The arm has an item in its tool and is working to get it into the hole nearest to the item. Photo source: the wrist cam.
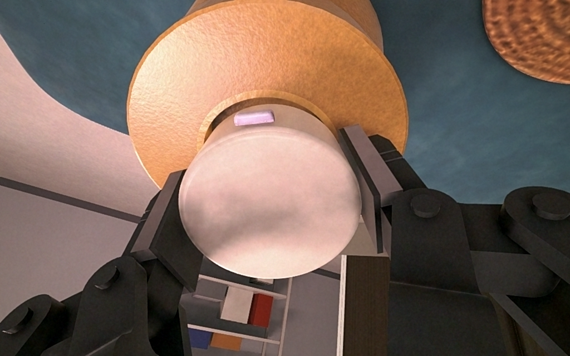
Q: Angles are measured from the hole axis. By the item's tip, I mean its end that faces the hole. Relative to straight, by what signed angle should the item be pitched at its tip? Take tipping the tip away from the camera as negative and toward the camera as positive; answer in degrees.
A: +13°
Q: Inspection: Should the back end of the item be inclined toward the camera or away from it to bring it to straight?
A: The back end should be inclined 13° away from the camera.
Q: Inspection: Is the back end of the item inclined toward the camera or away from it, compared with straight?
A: The back end is inclined 13° toward the camera.
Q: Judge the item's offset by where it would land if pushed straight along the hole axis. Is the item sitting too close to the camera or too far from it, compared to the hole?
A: Too close
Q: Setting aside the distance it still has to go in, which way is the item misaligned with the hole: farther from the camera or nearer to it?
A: Nearer
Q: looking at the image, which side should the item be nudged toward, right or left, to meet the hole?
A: left
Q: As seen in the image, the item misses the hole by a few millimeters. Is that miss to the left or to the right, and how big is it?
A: To the right, 2.1 mm
